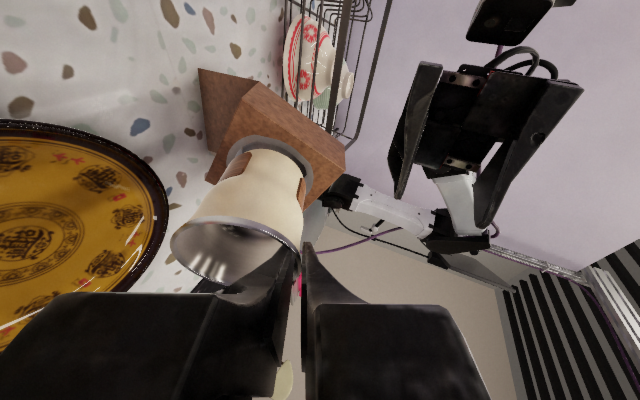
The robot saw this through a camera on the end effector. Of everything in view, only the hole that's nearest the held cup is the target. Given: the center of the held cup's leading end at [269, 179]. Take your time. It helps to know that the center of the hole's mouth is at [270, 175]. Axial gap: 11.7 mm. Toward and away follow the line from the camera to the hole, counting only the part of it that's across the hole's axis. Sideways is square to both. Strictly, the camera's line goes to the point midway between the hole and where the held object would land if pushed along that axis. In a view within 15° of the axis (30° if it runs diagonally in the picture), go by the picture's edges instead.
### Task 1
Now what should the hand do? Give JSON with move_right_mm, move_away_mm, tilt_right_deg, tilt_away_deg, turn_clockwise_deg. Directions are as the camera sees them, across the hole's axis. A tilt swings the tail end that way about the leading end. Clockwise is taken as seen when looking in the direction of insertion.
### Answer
{"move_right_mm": -0.3, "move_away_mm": 4.1, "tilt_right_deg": -1, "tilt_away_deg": 0, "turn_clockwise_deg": 0}
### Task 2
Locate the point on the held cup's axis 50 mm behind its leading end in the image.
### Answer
[253, 221]
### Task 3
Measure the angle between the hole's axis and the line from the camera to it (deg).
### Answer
39°
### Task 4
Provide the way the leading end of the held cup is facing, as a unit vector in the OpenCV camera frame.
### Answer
[0.05, -0.68, 0.73]
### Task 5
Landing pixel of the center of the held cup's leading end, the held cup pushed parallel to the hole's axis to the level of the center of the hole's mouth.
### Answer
[272, 172]
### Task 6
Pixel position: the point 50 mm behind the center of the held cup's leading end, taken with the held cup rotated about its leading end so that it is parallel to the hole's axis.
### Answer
[252, 220]
